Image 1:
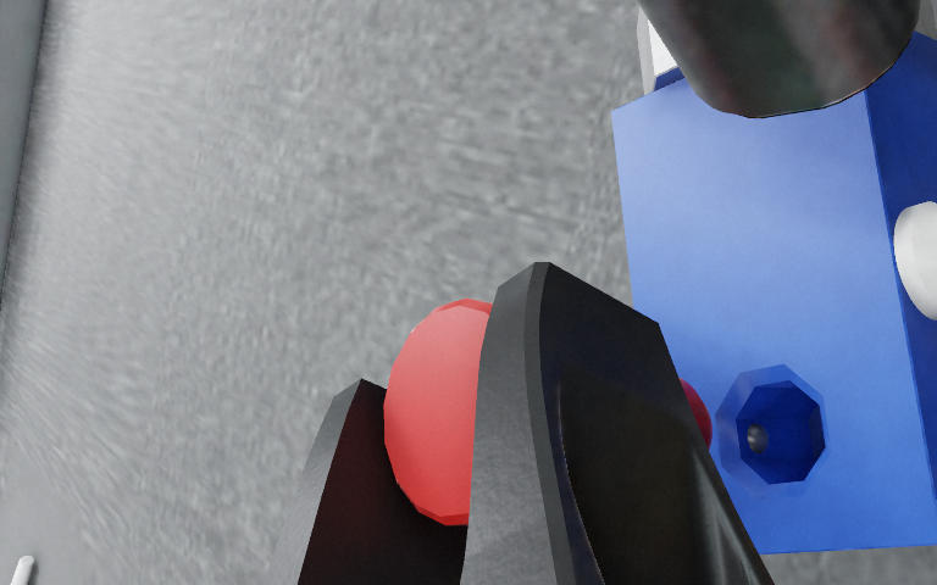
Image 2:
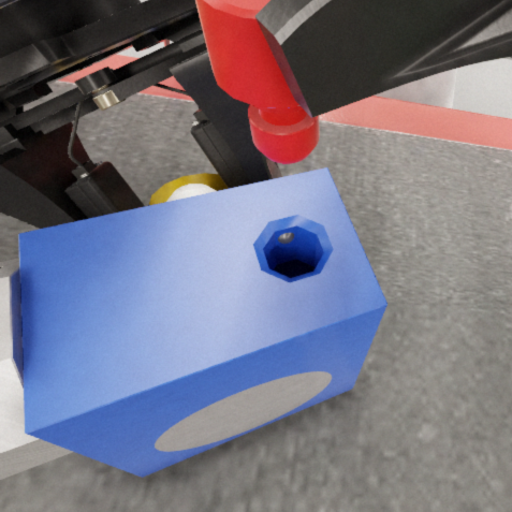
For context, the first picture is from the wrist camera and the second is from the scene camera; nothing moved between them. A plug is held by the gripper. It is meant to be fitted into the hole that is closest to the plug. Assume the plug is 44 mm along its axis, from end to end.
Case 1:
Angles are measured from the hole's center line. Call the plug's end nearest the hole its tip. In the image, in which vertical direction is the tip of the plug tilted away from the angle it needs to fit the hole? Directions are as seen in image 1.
Down
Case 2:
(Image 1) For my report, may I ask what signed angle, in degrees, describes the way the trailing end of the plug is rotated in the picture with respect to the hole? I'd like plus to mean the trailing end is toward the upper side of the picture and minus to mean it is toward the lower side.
+3°
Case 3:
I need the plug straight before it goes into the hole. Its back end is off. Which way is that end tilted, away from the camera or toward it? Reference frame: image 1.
Toward the camera.
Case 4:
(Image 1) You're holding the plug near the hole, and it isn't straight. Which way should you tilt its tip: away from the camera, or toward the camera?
toward
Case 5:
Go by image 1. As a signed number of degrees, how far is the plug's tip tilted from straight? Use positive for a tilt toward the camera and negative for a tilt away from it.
-4°
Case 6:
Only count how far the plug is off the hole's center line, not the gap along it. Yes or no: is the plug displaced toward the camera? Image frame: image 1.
Yes
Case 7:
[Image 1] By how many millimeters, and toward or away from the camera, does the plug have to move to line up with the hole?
9.5 mm away from the camera.
